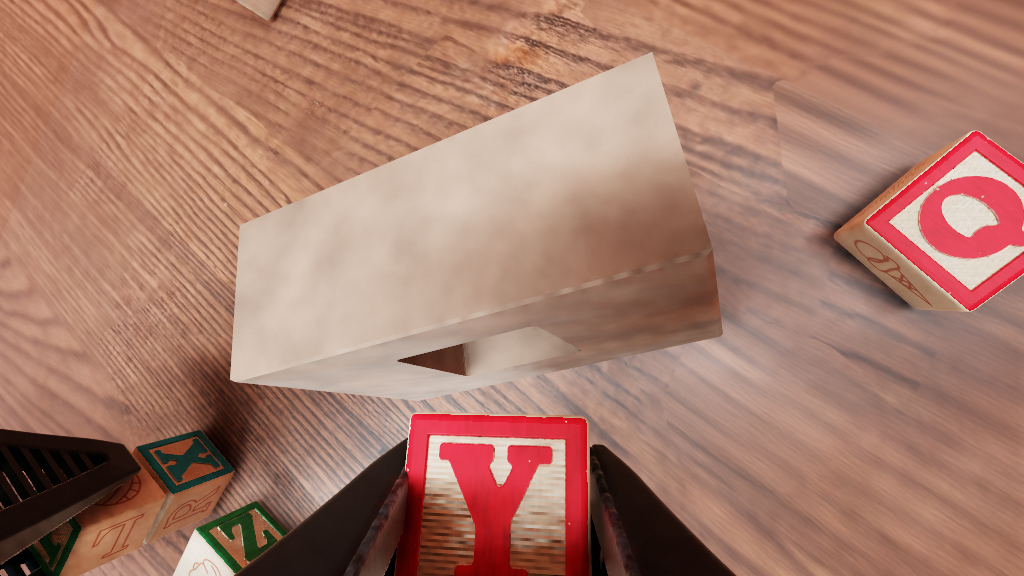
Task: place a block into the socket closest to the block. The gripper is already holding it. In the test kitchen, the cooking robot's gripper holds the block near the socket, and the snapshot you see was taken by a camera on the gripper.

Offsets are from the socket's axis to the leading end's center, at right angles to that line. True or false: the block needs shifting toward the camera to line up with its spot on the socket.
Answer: False
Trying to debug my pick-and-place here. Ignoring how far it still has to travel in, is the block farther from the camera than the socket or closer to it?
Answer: Closer
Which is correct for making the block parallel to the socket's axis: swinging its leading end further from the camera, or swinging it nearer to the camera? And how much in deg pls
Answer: 1 degree further
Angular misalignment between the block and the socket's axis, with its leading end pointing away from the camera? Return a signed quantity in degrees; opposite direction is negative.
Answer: -1
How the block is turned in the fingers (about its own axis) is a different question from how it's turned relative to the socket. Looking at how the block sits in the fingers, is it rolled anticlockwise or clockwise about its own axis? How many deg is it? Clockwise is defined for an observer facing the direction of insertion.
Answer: 6 degrees anticlockwise
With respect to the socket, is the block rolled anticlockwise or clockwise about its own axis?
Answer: Clockwise
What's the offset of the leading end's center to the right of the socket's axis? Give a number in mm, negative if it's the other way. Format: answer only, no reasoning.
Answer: 1.0
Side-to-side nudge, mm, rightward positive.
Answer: -1.0 mm
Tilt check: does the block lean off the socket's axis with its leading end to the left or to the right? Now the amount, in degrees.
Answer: 10 degrees right
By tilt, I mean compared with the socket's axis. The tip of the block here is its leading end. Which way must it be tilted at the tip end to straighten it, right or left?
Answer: left
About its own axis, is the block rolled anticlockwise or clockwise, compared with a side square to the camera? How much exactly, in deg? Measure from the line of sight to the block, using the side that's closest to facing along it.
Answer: 8 degrees anticlockwise
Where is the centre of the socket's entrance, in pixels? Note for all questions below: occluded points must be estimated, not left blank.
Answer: [495, 355]
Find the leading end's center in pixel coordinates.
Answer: [508, 419]
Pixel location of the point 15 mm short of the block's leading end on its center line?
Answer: [505, 504]
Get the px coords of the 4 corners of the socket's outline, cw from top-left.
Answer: [393, 360], [535, 325], [582, 350], [467, 376]
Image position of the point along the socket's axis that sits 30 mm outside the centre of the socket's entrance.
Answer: [514, 504]
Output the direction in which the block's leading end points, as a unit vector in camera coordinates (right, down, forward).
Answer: [0.04, -0.94, 0.33]
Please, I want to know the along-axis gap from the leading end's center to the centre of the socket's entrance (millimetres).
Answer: 14.5
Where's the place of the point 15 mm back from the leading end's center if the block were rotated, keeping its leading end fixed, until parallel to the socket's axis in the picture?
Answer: [519, 504]
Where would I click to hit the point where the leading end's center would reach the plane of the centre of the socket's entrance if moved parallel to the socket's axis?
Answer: [499, 345]
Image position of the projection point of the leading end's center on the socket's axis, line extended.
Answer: [504, 423]
